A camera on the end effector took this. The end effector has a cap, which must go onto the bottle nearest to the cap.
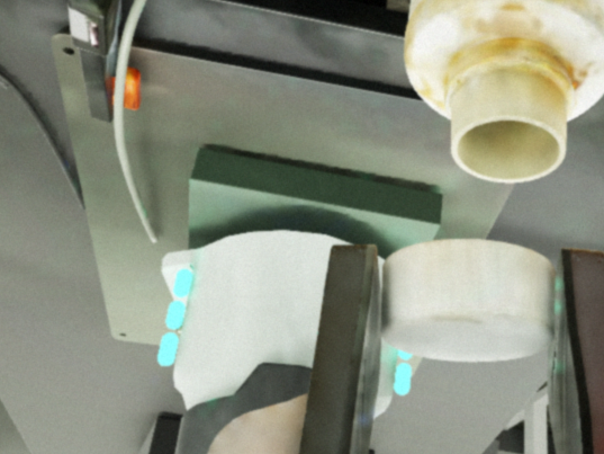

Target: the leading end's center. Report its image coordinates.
(468, 269)

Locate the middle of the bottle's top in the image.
(508, 152)

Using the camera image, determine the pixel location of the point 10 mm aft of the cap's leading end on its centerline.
(467, 332)

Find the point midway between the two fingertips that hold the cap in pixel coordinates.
(467, 277)

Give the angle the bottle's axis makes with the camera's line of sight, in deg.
54.7 deg

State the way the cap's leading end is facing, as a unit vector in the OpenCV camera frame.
[0.02, -0.88, 0.47]

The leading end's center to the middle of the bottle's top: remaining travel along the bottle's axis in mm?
29 mm

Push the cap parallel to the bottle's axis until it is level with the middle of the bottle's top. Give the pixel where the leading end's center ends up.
(474, 119)

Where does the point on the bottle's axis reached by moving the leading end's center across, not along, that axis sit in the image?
(506, 297)

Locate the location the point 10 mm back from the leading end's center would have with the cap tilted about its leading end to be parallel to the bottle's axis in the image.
(466, 329)

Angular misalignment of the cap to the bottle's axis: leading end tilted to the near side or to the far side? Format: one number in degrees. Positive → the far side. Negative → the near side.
-7.5

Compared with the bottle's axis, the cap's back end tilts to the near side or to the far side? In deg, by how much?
Far side, 7.5 deg

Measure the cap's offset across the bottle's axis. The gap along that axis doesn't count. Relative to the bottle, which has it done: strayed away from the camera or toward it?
toward

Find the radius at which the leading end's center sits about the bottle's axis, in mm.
11 mm

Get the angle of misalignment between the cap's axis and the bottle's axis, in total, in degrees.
7.6 deg
